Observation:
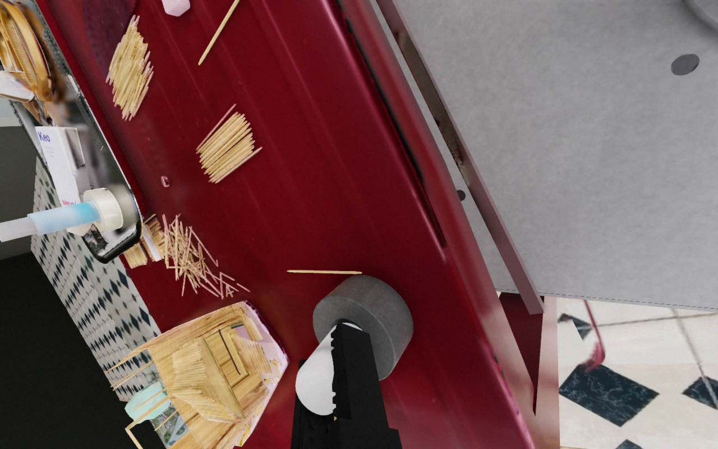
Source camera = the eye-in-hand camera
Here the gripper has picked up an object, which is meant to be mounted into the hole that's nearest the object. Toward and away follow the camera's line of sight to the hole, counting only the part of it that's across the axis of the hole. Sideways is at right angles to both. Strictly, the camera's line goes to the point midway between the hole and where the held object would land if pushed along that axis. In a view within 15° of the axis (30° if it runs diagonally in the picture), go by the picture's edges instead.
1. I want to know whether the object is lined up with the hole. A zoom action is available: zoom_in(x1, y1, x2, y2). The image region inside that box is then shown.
zoom_in(300, 290, 440, 430)
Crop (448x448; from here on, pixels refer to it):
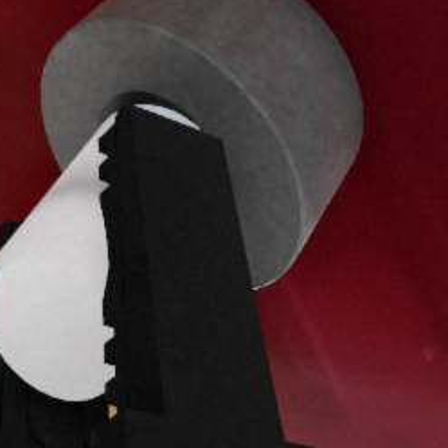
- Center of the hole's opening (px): (160, 160)
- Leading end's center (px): (158, 173)
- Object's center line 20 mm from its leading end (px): (97, 262)
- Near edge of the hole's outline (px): (194, 119)
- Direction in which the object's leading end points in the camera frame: [0.37, -0.21, 0.91]
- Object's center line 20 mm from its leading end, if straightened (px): (76, 270)
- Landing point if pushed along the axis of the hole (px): (189, 137)

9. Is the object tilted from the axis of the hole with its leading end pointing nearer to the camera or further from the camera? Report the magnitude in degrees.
12° further

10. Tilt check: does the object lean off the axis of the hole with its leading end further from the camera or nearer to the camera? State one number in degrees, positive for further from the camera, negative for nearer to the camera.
12

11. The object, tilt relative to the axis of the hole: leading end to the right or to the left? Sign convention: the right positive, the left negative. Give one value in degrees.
-4

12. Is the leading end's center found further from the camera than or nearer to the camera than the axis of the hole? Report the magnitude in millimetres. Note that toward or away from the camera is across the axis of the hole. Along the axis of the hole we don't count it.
9.3 mm nearer
